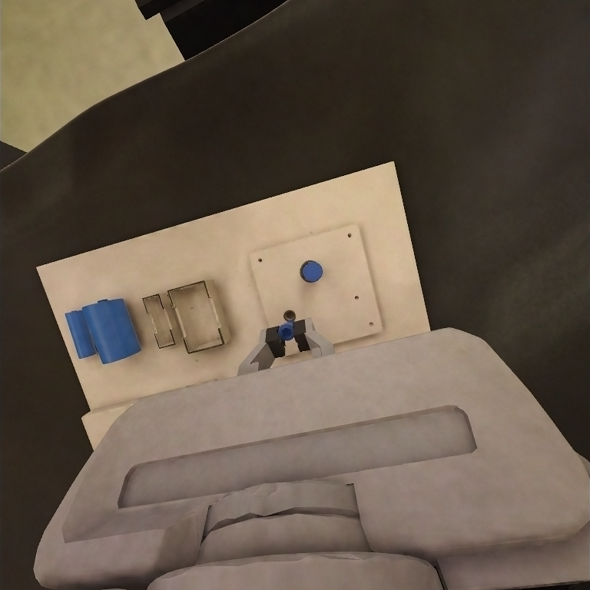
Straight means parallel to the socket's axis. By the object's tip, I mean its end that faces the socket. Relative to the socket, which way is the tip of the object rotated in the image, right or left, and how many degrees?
Right, 4 degrees
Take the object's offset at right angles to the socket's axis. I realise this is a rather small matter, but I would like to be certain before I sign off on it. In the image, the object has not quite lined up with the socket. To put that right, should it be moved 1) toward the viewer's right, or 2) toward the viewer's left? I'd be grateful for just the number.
2
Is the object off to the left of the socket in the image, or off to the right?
It's off to the right.
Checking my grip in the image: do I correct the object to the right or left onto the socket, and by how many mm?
Left, 3.2 mm
